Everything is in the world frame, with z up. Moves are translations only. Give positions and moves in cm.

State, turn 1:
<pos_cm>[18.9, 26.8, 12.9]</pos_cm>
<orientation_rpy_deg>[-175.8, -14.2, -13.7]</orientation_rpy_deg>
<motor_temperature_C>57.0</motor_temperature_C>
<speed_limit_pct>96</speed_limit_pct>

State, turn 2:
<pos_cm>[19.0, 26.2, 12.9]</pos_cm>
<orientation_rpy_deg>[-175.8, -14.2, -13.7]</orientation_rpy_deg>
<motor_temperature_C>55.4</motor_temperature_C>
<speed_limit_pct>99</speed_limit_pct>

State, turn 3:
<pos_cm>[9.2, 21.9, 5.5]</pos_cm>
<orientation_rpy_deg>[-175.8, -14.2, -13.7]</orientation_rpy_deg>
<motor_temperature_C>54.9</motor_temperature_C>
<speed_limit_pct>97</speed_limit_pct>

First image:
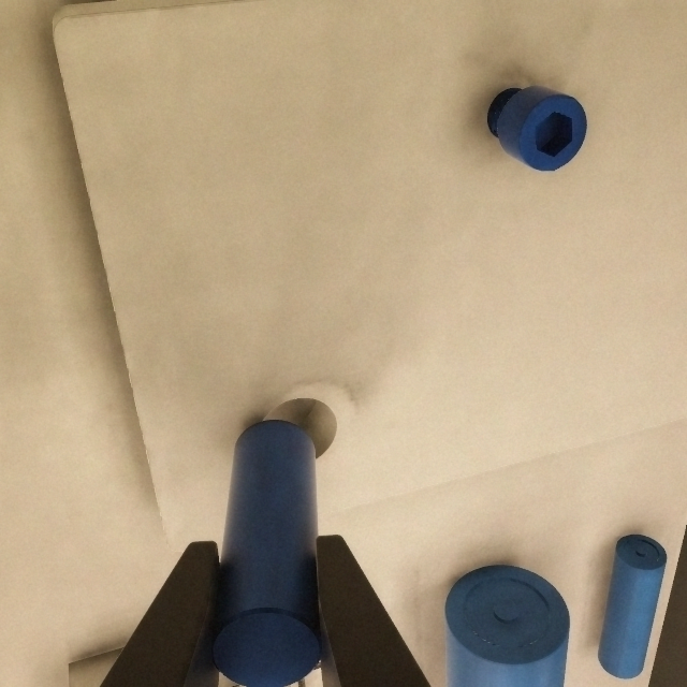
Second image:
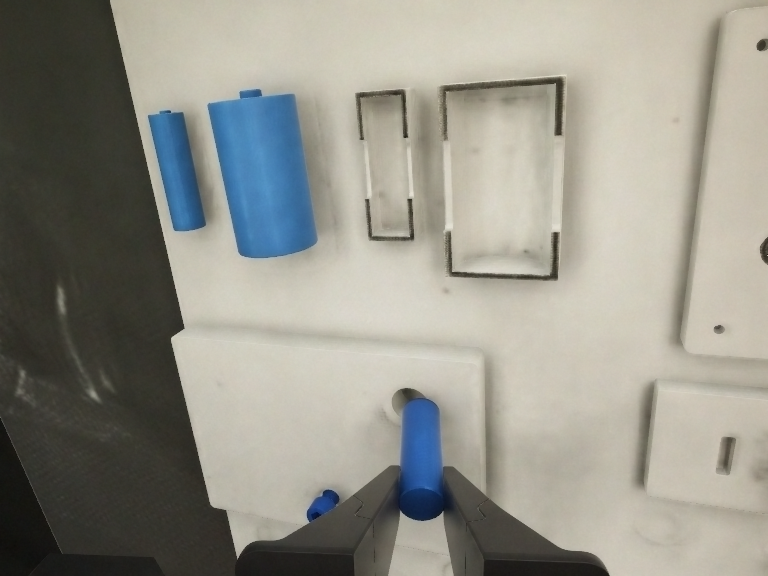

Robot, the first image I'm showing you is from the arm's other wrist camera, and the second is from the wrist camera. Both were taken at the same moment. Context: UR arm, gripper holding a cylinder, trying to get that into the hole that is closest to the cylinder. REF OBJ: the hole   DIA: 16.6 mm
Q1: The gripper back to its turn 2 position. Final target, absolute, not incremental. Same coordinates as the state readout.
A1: [19.0, 26.2, 12.9]
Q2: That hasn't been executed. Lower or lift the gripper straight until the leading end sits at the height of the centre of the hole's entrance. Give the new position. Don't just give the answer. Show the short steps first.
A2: Now at [9.2, 21.9, 5.5]
Move by [0.0, 0.0, -0.4]
x: 9.2 + 0.0 = 9.2
y: 21.9 + 0.0 = 21.9
z: 5.5 - 0.4 = 5.1
Answer: [9.2, 21.9, 5.1]
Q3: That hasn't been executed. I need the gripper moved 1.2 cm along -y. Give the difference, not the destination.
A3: [0.0, -1.2, 0.0]
